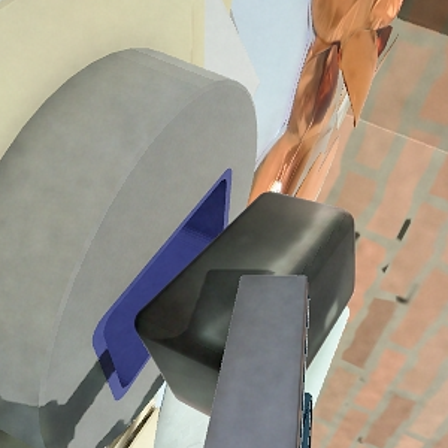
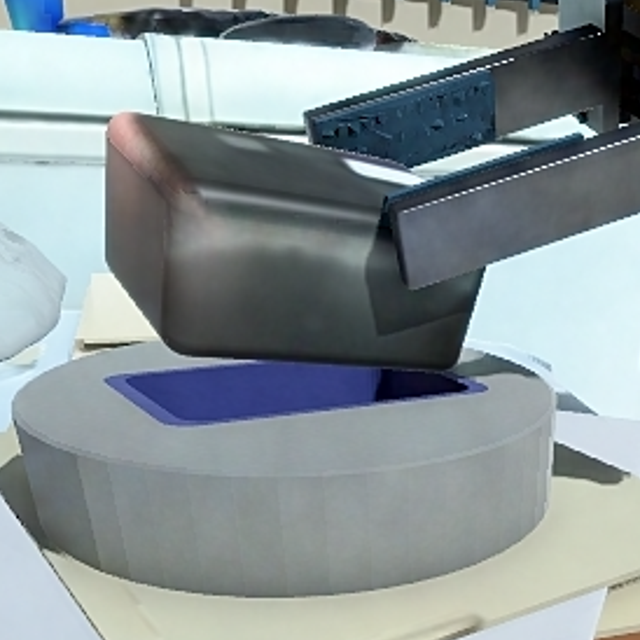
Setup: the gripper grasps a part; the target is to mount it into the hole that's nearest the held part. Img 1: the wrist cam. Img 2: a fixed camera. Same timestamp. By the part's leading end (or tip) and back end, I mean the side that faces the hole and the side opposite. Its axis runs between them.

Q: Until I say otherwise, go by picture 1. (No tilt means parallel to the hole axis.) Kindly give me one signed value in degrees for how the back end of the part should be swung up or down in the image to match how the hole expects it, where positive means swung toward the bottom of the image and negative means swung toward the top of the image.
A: +3°

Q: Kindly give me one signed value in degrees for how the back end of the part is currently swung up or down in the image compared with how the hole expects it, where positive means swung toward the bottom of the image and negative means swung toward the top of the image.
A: -3°

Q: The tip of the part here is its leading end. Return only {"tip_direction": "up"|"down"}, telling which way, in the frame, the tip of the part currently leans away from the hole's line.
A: {"tip_direction": "down"}

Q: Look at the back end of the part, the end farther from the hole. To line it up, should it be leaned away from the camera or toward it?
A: Away

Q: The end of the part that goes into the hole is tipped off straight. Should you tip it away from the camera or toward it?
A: toward

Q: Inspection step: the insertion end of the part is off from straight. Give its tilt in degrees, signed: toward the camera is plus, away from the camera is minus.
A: -18°

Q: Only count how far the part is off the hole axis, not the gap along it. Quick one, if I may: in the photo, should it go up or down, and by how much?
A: Down, 4 mm

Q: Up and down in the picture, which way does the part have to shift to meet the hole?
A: Down

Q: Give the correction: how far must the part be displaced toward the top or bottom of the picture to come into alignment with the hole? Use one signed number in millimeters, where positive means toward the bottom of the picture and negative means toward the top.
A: +4 mm
